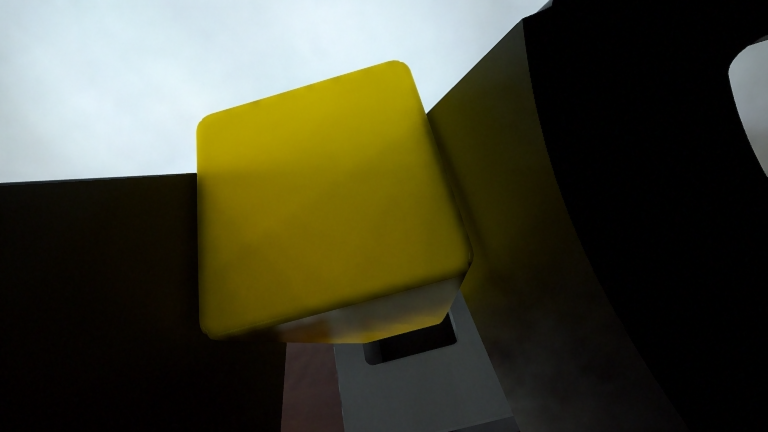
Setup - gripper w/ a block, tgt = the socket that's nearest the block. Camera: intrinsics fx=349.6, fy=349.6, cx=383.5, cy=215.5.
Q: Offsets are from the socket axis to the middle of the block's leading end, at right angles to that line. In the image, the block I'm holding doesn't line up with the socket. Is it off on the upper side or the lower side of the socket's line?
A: upper
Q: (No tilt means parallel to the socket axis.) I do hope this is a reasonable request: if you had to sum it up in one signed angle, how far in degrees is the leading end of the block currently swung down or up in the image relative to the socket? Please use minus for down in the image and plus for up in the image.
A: +8°
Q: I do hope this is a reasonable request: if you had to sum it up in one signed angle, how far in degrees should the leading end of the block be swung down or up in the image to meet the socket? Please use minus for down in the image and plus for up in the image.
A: -8°
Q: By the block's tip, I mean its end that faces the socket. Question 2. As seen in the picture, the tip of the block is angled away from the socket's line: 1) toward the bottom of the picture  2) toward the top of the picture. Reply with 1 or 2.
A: 2
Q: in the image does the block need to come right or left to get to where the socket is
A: right
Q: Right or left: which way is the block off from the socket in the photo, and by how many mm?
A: Left, 1 mm
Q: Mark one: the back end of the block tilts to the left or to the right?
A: right
